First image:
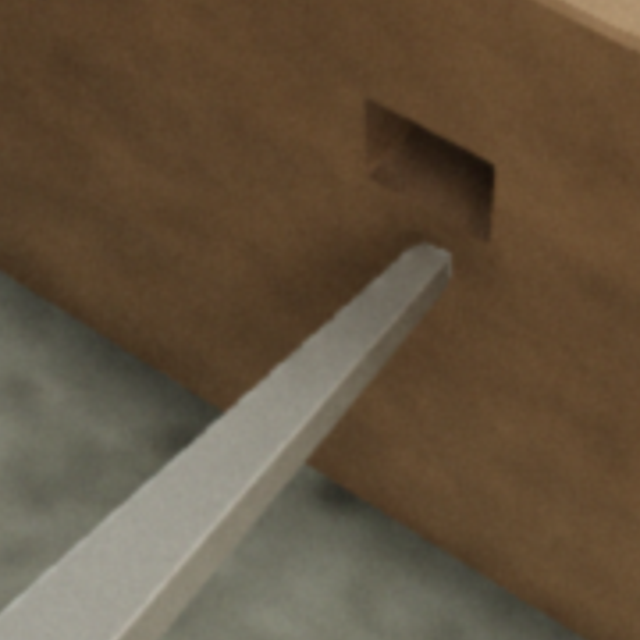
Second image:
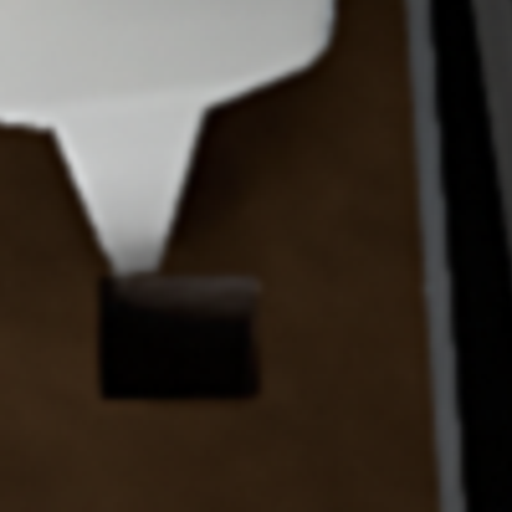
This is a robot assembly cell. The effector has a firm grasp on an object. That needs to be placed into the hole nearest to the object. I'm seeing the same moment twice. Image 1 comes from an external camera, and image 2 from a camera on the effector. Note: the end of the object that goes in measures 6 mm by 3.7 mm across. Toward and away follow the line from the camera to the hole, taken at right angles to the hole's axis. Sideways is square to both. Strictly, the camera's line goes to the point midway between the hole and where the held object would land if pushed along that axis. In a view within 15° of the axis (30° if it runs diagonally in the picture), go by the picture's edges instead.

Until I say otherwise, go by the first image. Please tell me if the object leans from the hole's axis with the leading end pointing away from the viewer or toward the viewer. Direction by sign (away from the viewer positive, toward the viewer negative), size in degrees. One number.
5
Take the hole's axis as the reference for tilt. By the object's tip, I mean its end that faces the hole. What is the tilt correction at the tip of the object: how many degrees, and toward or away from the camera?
5° toward the camera
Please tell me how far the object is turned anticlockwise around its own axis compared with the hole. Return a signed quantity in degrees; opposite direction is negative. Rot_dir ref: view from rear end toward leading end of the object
7
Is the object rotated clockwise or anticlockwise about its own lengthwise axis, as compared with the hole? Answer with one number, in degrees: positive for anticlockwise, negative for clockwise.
7
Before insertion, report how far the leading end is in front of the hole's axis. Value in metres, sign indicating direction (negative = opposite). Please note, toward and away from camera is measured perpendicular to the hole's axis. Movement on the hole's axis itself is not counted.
-0.0029
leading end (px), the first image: (437, 259)
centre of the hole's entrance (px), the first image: (427, 170)
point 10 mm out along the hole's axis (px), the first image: (335, 268)
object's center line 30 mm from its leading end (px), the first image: (145, 564)
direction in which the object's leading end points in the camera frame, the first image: [0.59, -0.59, 0.56]
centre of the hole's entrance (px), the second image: (178, 337)
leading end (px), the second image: (134, 256)
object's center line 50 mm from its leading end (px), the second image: (122, 77)
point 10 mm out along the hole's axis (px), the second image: (180, 294)
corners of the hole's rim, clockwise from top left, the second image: (97, 276), (258, 275), (260, 398), (97, 399)
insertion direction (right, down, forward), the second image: [0.00, 0.43, 0.90]
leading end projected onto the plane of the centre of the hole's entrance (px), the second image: (134, 267)
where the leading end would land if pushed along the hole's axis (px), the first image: (460, 234)
